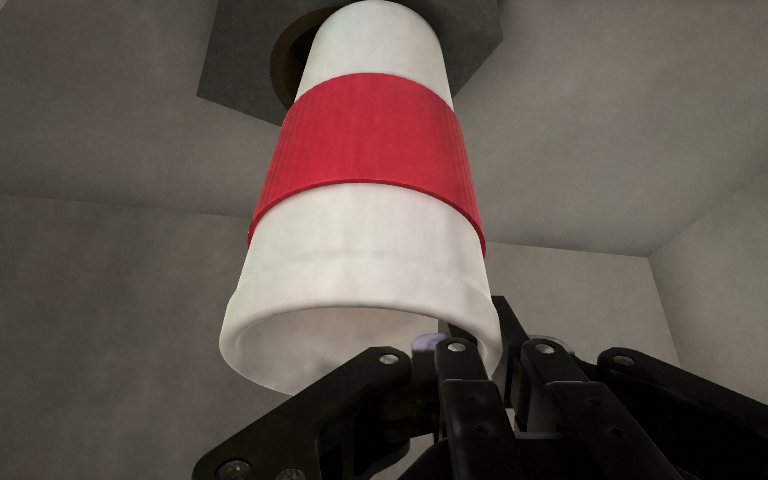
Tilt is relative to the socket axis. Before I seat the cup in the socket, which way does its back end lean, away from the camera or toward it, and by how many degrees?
Toward the camera, by 4.2 degrees.
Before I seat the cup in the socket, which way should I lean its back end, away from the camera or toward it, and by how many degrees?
Away from the camera, by 4.2 degrees.
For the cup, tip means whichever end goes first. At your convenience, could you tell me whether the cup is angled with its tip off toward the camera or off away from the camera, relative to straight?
Away
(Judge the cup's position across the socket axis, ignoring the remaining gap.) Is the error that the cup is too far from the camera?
No
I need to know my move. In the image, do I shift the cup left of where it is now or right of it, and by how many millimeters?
Left of it, 12.0 mm
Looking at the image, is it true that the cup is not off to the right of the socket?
No
